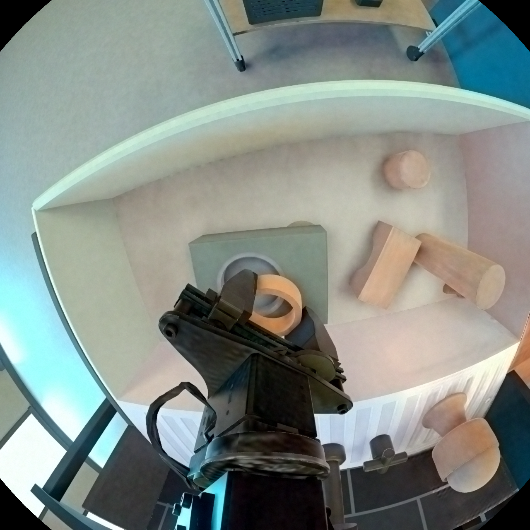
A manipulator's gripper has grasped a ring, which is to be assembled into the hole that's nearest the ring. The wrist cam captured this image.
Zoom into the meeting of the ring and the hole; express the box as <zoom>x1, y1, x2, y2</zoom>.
<zoom>180, 200, 370, 390</zoom>
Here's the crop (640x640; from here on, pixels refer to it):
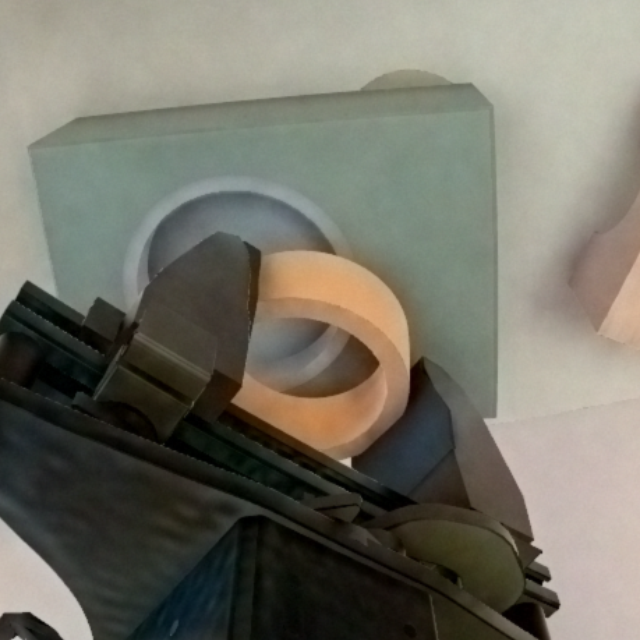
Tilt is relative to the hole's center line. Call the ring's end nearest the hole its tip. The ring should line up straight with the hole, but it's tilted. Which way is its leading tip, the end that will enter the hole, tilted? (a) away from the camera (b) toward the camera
b
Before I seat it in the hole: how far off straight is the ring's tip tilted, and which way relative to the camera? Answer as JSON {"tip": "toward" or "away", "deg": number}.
{"tip": "toward", "deg": 11}
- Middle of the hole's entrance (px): [239, 292]
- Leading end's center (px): [306, 337]
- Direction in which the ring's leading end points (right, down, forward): [0.11, -0.48, 0.87]
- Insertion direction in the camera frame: [0.09, -0.31, 0.95]
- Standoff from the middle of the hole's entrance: 11.6 mm
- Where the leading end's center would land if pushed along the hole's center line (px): [309, 313]
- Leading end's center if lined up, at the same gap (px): [230, 315]
